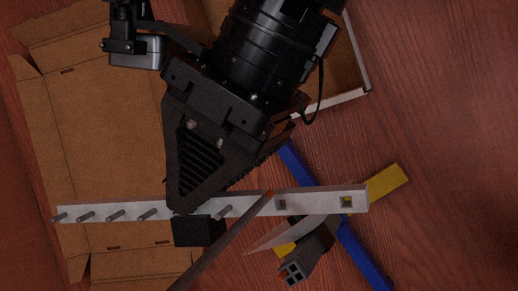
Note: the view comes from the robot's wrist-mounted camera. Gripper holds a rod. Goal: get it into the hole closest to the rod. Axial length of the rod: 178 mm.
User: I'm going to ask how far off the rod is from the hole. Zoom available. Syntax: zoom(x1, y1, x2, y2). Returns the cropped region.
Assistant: zoom(210, 140, 310, 240)
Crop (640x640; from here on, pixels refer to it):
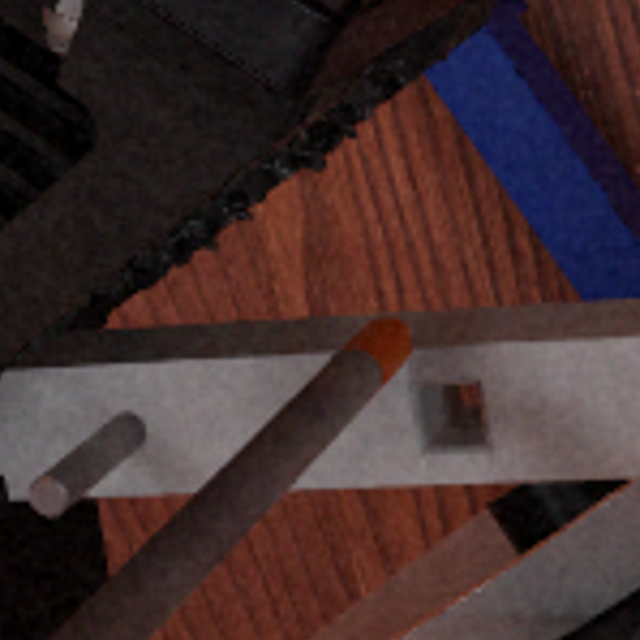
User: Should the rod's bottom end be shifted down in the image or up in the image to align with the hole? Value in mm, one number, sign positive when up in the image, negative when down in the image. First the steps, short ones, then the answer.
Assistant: Leading end at (397, 331), hole at (450, 416)
Gap along the axis ≈ 0.8 mm
Pushed straight in, it lands at (400, 329)
Its miss has a component of 82.4 px up in the image
Scale that way ≈ 10.07 px/mm
Offset = 82.4 / 10.07 = 8.2 mm
Answer: -8.2
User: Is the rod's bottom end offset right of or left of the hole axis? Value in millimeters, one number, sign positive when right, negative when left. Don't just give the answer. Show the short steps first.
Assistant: Leading end at (397, 331), hole at (450, 416)
Gap along the axis ≈ 0.8 mm
Pushed straight in, it lands at (400, 329)
Its miss has a component of 51.4 px left
Scale that way ≈ 10.0 px/mm
Offset = 51.4 / 10.0 = 5.1 mm
Answer: -5.1
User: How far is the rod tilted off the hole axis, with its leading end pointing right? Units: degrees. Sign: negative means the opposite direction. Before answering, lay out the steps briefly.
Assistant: Leading end at (397, 331)
50 mm back along its center line: (226, 509)
If it were straight, that would be at (215, 493)
The difference has a component of 10.2 px right
At about 11.75 px/mm, that's 10.2 / 11.75 = 0.9 mm
Its rear end leans asin(0.9 / 50) = 1° that way, so its leading end points left
Answer: -1
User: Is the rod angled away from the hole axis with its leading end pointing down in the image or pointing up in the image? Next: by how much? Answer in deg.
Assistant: up, 1°
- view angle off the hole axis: 23°
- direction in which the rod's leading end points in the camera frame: [0.30, -0.19, 0.93]
